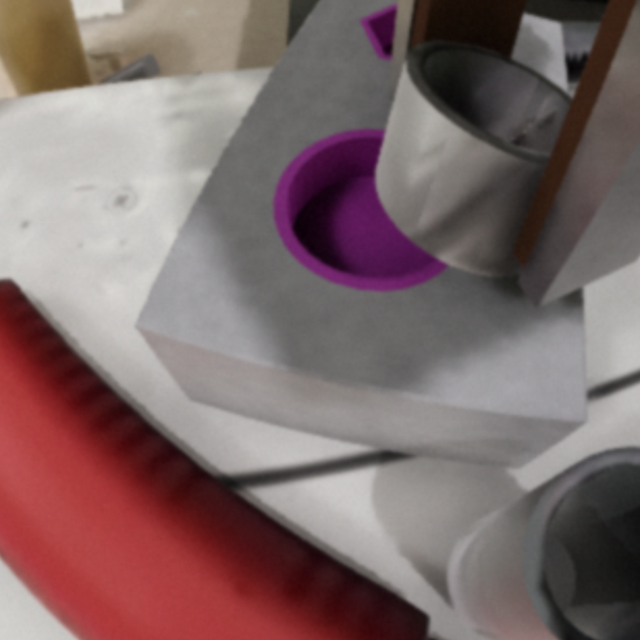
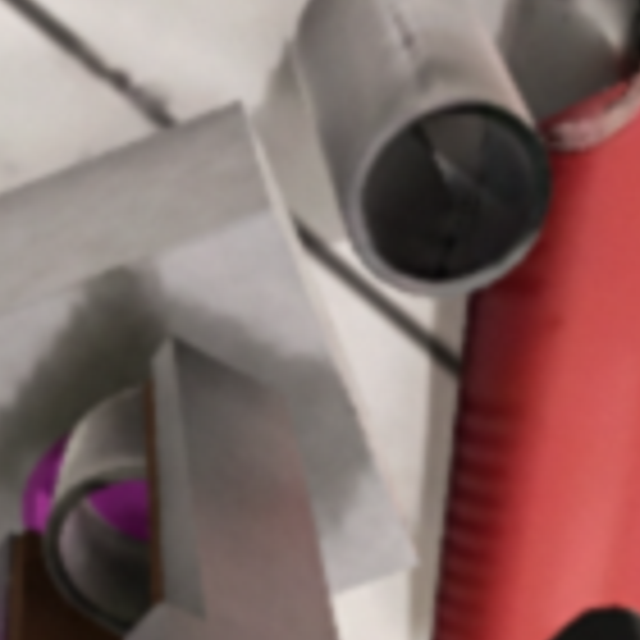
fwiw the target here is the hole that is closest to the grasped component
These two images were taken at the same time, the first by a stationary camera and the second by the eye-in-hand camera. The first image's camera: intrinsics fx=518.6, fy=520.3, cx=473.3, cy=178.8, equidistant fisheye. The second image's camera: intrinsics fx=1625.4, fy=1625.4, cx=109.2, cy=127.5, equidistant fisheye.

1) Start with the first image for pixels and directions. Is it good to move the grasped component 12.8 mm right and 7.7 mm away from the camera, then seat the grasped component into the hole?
No. That move goes the wrong way. Tilt the grasped component's tail end 7.8 degrees left and 10.0 degrees toward the camera, pivoting on its leading end. Move the grasped component 12.8 mm left and 7.7 mm away from the camera. Then push it straight in.
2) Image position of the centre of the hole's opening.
(375, 200)
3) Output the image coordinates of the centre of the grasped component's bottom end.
(464, 202)
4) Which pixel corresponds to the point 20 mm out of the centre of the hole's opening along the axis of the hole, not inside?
(387, 103)
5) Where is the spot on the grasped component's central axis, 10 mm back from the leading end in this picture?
(492, 143)
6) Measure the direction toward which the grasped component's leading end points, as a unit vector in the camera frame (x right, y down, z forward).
[-0.36, 0.75, 0.56]
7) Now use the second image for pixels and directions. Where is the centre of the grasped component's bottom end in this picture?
(168, 471)
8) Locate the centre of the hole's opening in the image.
(143, 501)
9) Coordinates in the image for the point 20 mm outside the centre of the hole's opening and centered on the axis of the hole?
(153, 600)
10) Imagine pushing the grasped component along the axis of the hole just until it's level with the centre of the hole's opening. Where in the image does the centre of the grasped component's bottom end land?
(161, 412)
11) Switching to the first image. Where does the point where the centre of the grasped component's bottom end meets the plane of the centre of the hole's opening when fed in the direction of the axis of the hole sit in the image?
(447, 254)
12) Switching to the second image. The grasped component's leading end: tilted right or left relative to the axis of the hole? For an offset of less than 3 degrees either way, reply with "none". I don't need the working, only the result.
right
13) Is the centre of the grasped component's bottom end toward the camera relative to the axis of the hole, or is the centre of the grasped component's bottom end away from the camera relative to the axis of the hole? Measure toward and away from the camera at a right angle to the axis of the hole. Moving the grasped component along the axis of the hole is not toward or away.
toward
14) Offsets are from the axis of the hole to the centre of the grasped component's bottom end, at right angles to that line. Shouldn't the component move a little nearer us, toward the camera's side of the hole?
No
